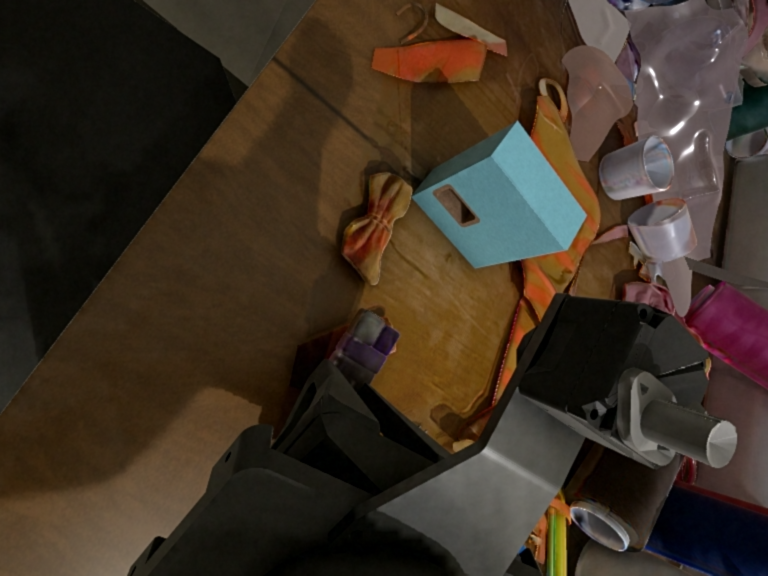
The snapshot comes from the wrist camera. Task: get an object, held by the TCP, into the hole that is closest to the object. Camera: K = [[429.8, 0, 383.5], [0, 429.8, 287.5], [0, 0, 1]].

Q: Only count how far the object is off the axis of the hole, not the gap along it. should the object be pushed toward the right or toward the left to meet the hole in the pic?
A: toward the left
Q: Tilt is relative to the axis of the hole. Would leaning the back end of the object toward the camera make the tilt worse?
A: No
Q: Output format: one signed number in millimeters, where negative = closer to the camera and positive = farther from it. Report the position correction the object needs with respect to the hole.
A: 6.6
